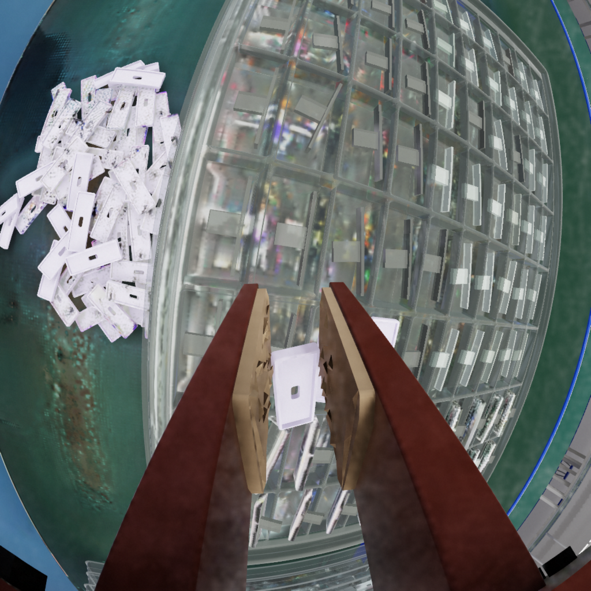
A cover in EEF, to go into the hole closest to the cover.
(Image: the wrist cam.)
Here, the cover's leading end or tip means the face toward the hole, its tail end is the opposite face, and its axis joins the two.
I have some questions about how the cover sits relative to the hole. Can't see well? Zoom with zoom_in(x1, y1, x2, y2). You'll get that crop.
zoom_in(170, 270, 420, 520)
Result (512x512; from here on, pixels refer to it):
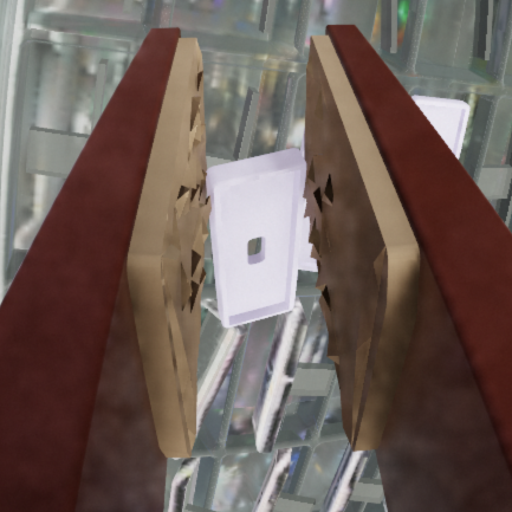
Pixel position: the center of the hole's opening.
(210,184)
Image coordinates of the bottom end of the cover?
(253,242)
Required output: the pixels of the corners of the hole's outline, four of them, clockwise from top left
(165,56), (290,71), (250,288), (136,287)
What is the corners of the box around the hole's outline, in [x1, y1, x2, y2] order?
[136, 56, 290, 288]
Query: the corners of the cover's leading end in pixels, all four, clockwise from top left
(203,165), (299,143), (287,295), (218,313)
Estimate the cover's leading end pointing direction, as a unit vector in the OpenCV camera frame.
[-0.31, -0.56, 0.77]
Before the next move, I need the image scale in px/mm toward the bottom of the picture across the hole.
5.5
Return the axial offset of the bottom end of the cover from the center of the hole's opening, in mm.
19
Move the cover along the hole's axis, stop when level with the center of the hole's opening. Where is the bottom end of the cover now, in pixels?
(218,192)
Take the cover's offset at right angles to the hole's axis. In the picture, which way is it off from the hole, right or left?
right
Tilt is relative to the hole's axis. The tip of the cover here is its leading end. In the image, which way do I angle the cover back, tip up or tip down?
Tip down
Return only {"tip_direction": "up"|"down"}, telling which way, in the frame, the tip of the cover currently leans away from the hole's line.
{"tip_direction": "up"}
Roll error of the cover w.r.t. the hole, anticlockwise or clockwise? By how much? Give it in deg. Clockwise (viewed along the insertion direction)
18.3° anticlockwise
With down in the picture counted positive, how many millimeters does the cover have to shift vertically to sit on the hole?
-2 mm
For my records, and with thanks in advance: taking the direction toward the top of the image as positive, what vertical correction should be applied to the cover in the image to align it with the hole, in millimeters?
+2 mm
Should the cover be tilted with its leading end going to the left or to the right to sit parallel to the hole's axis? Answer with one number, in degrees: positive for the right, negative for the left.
1.2
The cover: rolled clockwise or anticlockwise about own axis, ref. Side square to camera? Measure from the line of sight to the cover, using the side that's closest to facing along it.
clockwise
